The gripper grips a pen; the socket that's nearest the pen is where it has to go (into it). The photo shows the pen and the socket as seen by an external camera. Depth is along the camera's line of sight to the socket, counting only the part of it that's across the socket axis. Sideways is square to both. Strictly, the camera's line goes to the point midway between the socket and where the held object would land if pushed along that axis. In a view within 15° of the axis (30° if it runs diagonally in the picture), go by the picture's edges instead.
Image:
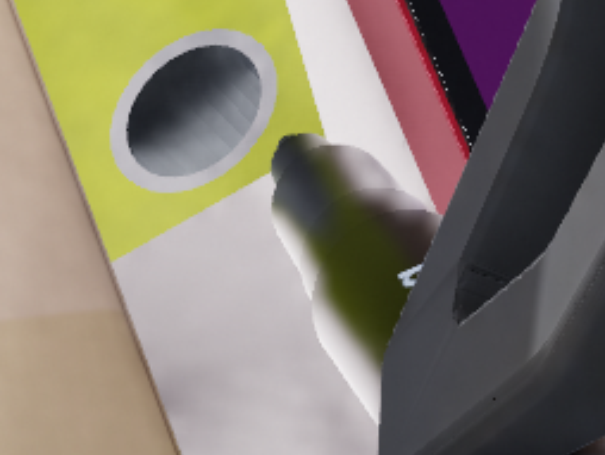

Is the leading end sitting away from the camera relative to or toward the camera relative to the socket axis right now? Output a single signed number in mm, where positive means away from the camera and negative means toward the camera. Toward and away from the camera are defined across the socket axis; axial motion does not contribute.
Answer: +8.1

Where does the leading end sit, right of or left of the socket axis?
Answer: Right

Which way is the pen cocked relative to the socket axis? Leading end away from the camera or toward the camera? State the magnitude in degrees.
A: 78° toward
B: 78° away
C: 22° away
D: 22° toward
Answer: C

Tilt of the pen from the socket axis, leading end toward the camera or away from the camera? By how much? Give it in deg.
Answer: 22° away

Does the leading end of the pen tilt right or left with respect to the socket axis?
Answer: Right

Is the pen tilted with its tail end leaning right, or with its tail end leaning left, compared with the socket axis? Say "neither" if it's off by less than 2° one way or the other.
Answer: Left

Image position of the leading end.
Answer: (288, 143)

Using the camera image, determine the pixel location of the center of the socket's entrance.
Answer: (194, 111)

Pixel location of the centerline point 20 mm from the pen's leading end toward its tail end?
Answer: (347, 223)

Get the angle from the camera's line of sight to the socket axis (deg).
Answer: 44

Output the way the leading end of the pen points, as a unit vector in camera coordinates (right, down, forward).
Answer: [-0.27, -0.33, 0.90]

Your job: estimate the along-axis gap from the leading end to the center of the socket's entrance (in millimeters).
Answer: 2.0

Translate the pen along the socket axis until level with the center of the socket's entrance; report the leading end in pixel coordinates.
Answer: (276, 131)
